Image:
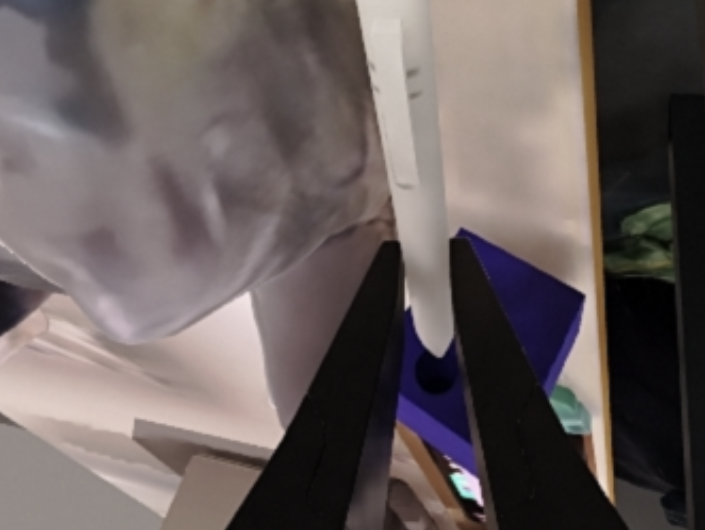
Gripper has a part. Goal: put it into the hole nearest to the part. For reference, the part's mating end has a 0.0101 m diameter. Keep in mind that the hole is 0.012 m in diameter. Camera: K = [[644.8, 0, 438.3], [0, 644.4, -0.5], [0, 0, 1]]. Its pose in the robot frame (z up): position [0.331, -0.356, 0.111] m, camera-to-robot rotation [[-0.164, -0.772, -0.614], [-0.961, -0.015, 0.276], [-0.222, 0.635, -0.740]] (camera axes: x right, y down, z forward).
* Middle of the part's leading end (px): [439, 356]
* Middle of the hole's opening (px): [436, 370]
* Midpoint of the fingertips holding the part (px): [431, 245]
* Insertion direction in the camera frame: [0.06, 0.77, 0.64]
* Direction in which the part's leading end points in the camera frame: [0.05, 0.75, 0.66]
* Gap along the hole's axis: 8 mm
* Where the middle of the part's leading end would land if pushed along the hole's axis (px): [441, 369]
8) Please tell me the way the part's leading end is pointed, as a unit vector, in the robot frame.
[-0.99, 0.12, -0.02]
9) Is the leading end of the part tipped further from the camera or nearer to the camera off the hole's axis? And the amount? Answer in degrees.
1 degree further
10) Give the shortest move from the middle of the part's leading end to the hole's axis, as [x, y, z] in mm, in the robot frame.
[0.2, 1.4, 0.6]
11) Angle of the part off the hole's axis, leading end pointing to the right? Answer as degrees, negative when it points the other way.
0
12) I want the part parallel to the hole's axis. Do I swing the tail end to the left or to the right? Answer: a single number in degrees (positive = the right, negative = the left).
0
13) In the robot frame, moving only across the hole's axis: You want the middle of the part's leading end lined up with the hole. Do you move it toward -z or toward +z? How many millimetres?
1 mm +z
